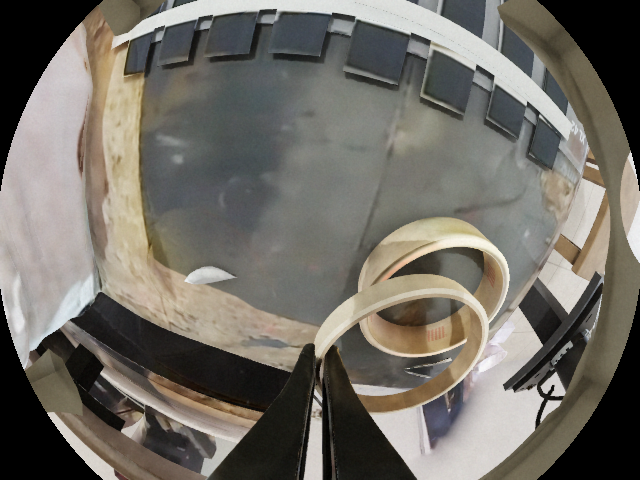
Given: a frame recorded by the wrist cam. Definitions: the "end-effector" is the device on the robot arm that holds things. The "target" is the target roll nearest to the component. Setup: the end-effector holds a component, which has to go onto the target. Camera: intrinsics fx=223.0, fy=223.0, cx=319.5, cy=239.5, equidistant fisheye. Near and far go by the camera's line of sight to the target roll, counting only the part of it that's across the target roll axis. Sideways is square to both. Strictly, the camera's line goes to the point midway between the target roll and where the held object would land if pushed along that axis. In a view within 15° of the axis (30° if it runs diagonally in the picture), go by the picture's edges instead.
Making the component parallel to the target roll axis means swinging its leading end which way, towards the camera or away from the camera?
towards

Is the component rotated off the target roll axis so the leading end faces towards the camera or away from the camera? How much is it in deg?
away, 7°

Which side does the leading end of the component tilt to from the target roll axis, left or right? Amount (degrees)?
left, 9°

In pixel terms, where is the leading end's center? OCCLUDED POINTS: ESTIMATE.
[400, 351]

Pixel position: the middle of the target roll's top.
[440, 311]

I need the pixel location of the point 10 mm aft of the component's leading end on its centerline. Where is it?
[406, 366]

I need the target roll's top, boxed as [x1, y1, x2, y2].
[358, 238, 508, 358]

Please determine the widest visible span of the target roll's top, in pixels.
161 px

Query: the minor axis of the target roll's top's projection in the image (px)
105 px

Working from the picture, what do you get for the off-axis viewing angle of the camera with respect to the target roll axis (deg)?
51°

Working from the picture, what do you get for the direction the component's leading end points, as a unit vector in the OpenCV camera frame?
[0.03, -0.29, 0.96]

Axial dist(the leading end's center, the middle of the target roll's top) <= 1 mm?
no

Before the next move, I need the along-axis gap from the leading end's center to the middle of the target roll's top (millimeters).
18.6 mm

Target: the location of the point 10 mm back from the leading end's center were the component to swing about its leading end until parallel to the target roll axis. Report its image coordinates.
[403, 368]

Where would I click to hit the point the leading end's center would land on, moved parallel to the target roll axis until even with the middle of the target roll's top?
[396, 324]
